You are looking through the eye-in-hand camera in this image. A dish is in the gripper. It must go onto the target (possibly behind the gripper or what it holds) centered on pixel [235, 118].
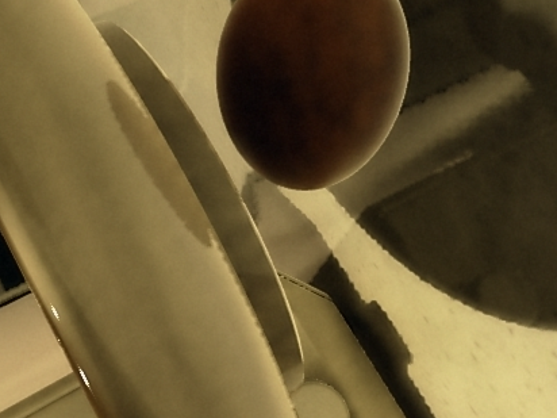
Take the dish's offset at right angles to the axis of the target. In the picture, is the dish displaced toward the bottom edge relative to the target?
Yes
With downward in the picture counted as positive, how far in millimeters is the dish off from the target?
+13.9 mm
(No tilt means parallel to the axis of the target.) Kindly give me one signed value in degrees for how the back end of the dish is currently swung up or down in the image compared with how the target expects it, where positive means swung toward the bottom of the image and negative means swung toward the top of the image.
+2°
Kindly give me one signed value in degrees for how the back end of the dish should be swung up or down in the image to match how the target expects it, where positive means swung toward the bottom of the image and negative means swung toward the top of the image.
-2°
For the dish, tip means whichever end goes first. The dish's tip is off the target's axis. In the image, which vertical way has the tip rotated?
Up
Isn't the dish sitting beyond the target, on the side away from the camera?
Yes
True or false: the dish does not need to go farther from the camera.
True
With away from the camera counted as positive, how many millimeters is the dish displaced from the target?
4.9 mm
